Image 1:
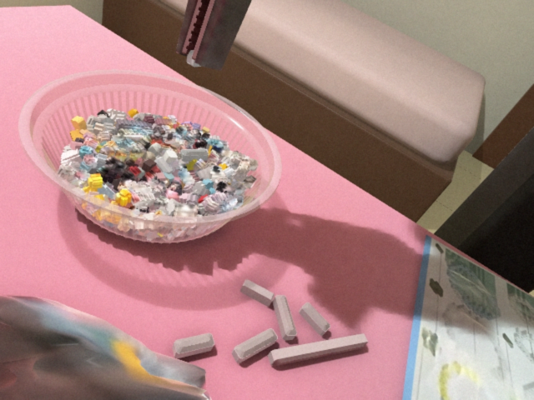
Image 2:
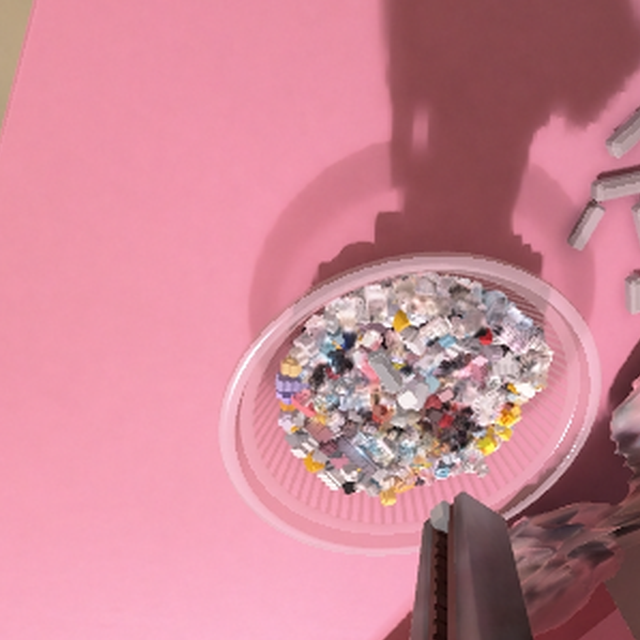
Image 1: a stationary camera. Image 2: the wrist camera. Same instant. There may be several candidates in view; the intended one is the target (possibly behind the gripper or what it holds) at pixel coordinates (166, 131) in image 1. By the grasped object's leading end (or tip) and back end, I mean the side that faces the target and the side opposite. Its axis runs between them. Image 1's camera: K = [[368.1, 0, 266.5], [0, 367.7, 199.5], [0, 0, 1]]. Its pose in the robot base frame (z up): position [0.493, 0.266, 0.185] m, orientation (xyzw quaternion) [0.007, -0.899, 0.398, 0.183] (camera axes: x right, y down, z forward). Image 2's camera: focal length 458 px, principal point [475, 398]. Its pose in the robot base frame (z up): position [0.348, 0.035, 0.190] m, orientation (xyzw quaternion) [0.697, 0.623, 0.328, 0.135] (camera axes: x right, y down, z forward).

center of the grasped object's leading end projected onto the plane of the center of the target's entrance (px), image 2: [425, 420]
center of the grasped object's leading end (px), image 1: [201, 64]
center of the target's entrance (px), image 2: [431, 439]
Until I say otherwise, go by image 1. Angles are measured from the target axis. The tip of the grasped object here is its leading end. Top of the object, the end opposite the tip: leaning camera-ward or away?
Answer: Away
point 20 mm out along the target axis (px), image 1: [172, 104]
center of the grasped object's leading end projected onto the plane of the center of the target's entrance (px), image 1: [184, 133]
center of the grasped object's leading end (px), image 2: [456, 514]
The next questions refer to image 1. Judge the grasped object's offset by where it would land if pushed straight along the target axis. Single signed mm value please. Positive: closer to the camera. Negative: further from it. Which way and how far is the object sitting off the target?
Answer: -2.6
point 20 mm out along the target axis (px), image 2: [442, 473]
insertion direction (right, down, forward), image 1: [-0.33, 0.71, 0.62]
